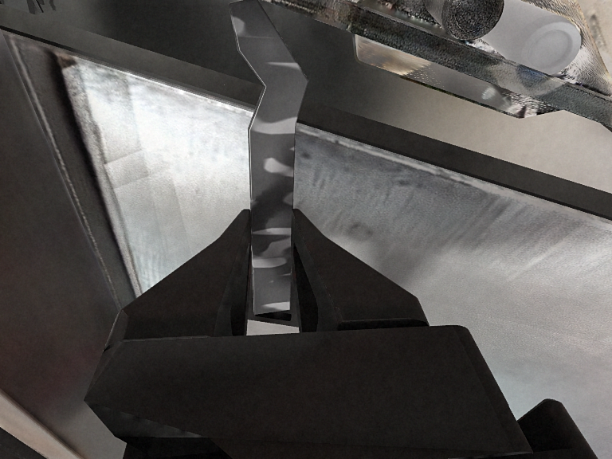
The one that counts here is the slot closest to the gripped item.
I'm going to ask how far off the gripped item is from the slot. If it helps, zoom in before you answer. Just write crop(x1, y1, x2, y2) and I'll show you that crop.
crop(180, 160, 350, 330)
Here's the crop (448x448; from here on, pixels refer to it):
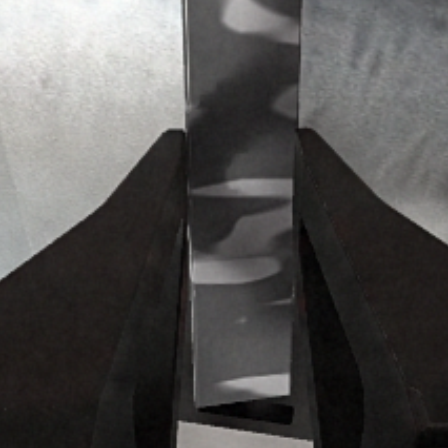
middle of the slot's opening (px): x=244, y=408
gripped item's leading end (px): x=242, y=396
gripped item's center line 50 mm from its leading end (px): x=242, y=170
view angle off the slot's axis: 33°
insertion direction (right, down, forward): [-0.08, 0.74, 0.67]
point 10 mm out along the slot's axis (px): x=245, y=377
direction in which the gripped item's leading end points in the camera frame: [-0.05, 0.85, 0.53]
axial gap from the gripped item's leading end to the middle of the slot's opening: 1.5 mm
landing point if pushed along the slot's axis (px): x=242, y=400
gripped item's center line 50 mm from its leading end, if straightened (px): x=247, y=206

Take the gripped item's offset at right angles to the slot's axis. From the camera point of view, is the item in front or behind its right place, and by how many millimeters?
Behind, 1.7 mm

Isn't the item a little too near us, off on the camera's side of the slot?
No

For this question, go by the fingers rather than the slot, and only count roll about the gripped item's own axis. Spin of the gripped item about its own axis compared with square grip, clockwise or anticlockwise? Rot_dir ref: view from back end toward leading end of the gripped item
anticlockwise

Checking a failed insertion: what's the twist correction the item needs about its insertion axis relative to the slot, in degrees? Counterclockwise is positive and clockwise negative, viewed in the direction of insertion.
-19°

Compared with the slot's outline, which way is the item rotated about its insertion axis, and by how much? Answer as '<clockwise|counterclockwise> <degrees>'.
counterclockwise 19

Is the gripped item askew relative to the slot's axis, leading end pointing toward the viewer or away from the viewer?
toward
